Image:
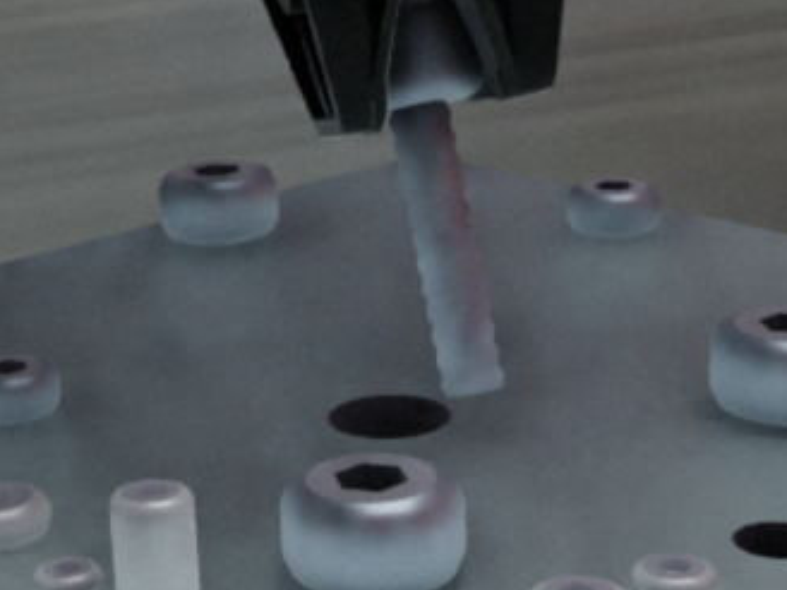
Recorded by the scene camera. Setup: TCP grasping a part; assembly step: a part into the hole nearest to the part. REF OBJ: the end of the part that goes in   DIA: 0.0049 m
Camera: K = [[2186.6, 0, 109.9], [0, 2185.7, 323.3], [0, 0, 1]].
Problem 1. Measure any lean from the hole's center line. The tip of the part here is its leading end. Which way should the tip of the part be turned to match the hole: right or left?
Left
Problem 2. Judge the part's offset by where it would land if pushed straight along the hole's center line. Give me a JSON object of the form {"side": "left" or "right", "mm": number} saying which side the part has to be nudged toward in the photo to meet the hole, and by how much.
{"side": "left", "mm": 6.8}
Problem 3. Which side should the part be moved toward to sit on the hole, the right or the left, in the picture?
left
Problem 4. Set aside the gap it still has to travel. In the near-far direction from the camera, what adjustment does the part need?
Move it farther from the camera.
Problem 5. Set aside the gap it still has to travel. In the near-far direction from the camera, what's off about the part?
It's too near the camera.
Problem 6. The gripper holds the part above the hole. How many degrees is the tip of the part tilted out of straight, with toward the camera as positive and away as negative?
+17°
